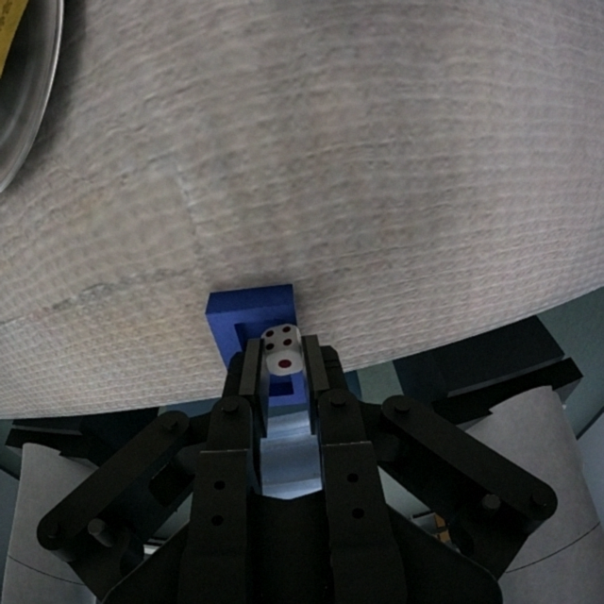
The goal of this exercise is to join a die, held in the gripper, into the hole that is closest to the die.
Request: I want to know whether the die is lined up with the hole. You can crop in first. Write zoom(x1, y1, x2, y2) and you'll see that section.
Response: zoom(200, 260, 350, 410)
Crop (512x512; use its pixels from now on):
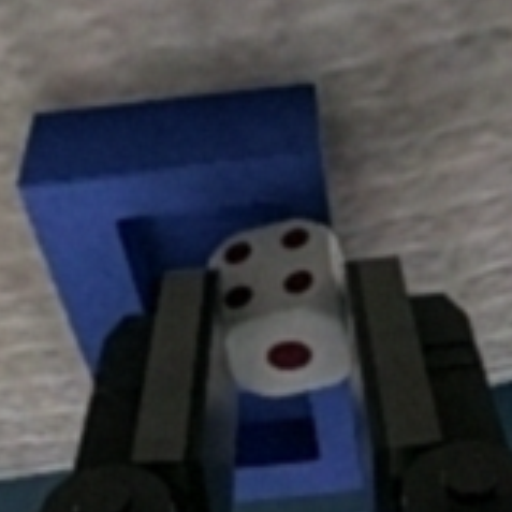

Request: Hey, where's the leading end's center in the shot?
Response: [283, 264]

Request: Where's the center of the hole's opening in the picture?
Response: [208, 267]

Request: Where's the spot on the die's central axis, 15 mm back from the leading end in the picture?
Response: [288, 349]

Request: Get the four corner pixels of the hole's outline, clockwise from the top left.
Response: [113, 218], [276, 201], [295, 311], [147, 326]

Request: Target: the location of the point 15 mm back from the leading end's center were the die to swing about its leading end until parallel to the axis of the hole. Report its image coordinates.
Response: [287, 350]

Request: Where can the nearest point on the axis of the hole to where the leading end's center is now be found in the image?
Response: [207, 282]

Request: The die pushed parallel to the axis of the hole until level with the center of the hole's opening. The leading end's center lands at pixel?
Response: [282, 250]

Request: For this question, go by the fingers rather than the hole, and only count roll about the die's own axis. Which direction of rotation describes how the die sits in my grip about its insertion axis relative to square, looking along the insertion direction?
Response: Counterclockwise

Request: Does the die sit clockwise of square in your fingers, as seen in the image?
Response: No

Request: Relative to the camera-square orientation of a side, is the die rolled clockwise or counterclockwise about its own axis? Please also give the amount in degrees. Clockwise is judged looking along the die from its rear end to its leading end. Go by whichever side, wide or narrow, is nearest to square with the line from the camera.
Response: Counterclockwise, 15°

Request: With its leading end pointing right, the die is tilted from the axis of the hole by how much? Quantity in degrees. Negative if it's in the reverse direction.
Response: -1

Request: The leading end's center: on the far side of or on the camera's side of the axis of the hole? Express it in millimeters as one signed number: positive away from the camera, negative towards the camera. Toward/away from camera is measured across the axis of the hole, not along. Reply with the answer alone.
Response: -3.3

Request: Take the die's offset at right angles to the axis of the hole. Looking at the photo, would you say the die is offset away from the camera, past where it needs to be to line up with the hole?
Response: No

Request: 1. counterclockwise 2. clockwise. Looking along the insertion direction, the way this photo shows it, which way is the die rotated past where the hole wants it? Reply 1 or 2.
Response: 1

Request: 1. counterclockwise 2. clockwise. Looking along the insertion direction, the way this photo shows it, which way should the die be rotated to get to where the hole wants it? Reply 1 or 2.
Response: 2
